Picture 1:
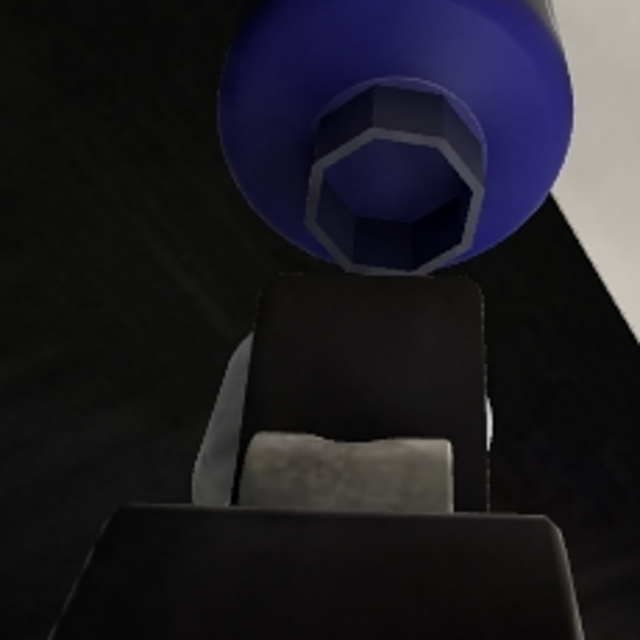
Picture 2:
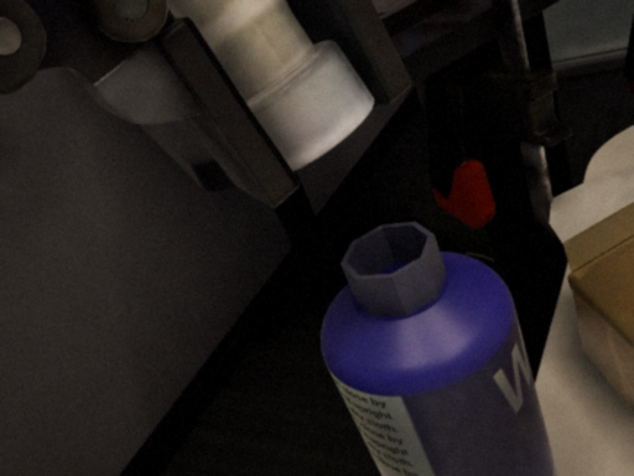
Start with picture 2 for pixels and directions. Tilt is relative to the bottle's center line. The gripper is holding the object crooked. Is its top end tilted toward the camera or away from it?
away
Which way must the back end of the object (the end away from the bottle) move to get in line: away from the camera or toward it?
Toward it
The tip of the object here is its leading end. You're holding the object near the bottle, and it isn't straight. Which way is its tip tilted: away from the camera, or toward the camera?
toward
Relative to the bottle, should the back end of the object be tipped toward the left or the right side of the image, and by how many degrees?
Toward the right side, 13 degrees
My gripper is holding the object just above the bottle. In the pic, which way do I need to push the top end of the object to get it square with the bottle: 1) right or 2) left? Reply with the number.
1
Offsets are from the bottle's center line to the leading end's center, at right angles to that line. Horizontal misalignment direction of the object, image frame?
left
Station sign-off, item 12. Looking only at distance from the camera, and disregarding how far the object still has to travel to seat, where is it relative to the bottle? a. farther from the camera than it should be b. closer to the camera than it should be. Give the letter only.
a
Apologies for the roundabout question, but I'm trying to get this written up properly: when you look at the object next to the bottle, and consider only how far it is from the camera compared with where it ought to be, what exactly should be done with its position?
Move it closer to the camera
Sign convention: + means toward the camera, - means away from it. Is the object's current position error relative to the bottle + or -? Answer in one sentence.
The error is -.
